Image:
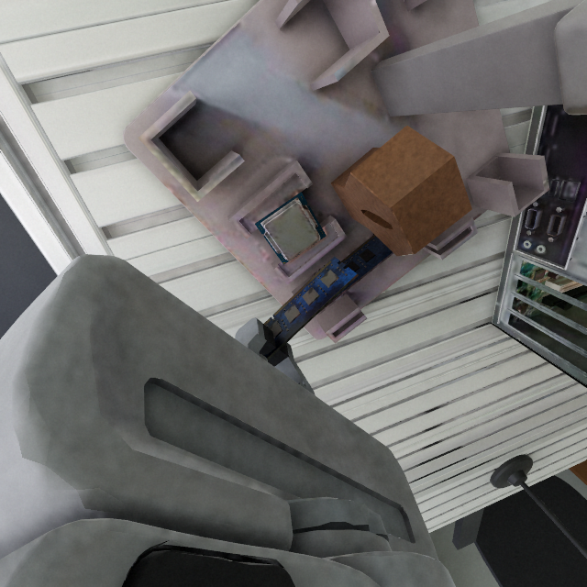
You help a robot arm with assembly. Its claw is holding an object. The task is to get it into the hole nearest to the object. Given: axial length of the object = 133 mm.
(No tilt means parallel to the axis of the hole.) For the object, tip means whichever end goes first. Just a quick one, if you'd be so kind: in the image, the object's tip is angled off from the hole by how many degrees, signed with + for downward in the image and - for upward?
-5°
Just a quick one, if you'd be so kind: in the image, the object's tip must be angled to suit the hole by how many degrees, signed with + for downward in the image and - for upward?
+5°
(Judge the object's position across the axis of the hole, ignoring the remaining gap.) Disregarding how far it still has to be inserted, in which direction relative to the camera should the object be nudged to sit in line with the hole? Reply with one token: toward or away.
away
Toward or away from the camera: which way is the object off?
Toward the camera
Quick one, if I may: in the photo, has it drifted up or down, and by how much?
Down, 10.1 mm
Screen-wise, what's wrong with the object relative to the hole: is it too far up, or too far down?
It's too far down on the screen.
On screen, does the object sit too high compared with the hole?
No
